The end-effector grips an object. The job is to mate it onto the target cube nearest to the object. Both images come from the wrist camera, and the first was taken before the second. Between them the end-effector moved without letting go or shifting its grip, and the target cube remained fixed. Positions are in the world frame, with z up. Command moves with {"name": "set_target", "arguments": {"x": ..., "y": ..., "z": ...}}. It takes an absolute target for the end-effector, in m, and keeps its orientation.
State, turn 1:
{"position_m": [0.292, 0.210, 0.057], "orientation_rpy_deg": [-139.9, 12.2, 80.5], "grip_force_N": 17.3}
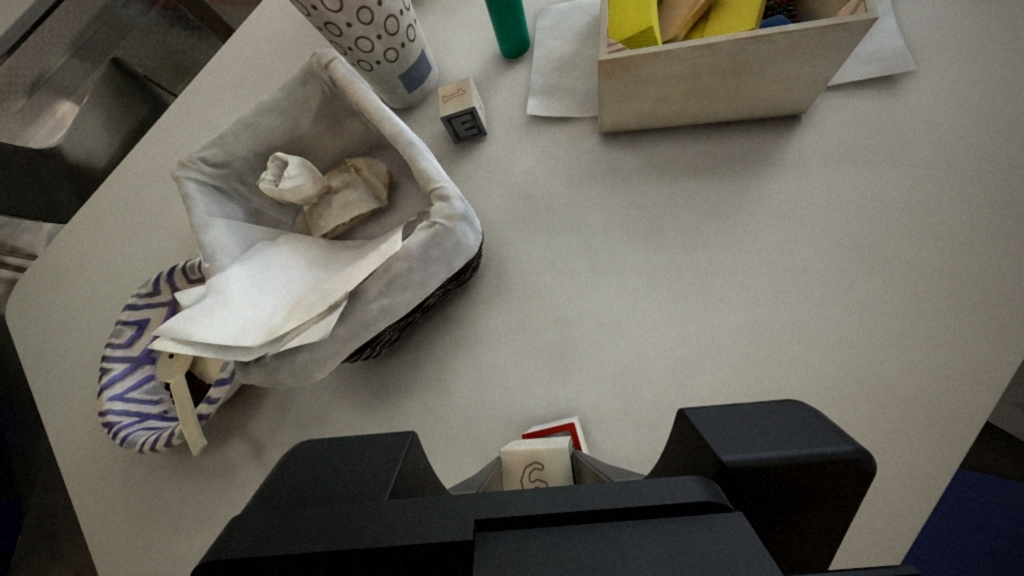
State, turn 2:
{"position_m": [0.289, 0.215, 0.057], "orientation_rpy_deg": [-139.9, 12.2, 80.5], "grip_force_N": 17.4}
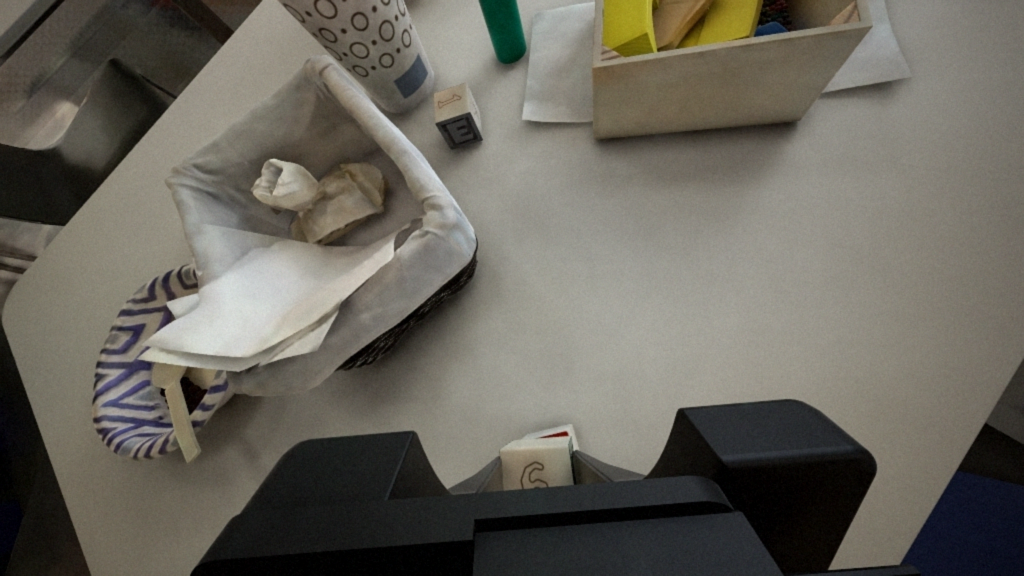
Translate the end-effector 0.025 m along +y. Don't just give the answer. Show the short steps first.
Now at [0.289, 0.215, 0.057]
Move by [0.000, 0.025, 0.000]
x: 0.289 + 0.000 = 0.289
y: 0.215 + 0.025 = 0.240
z: 0.057 + 0.000 = 0.057
So: {"name": "set_target", "arguments": {"x": 0.289, "y": 0.240, "z": 0.057}}
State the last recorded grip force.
17.4 N
